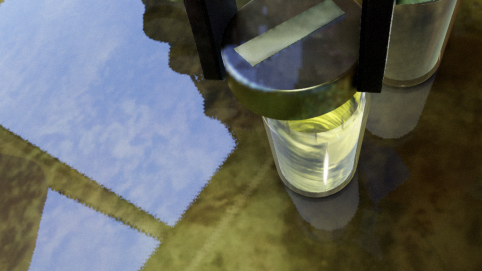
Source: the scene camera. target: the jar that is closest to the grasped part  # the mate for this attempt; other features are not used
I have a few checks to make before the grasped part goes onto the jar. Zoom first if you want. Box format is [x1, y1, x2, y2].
[200, 0, 430, 230]
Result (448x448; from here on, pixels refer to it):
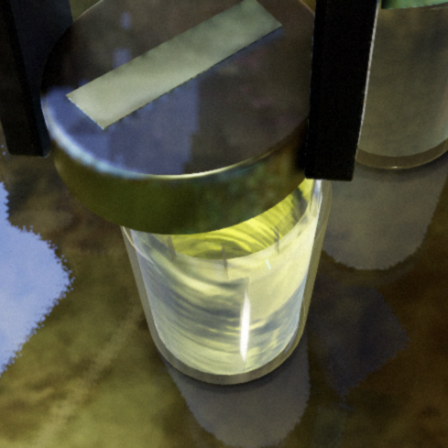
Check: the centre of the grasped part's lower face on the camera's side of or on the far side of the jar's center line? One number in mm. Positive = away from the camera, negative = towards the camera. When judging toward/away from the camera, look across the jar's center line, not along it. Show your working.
Lower end at (185, 122), jar at (217, 154)
Gap along the axis ≈ 16.6 mm
Pushed straight on, it lands at (194, 175)
Its miss has a component of 16.5 px towards the camera
Scale that way ≈ 4.53 px/mm
Offset = 16.5 / 4.53 = 3.6 mm
Answer: -3.6
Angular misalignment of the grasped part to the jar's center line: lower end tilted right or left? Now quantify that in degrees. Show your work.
Lower end at (185, 122)
10 mm back along its center line: (179, 79)
If it were straight, that would be at (178, 84)
The difference has a component of 2.4 px right
At about 6.51 px/mm, that's 2.4 / 6.51 = 0.4 mm
Its back end leans asin(0.4 / 10) = 2° that way, so its lower end points left
Answer: 2° left
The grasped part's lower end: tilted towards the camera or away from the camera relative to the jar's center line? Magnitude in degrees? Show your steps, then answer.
If it were straight, the grasped part would be seen about 36° from end-on
It's seen about 42° from end-on
Its back end leans 42 - 36 = 6° away from the camera, so its lower end points towards the camera
Answer: 6° towards
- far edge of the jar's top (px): (203, 72)
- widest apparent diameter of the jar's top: 215 px
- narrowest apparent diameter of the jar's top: 175 px
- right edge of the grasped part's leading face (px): (325, 100)
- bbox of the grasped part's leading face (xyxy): [52, 28, 328, 236]
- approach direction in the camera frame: [0.23, 0.43, 0.87]
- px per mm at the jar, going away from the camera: 4.5
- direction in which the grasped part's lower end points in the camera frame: [0.20, 0.53, 0.83]
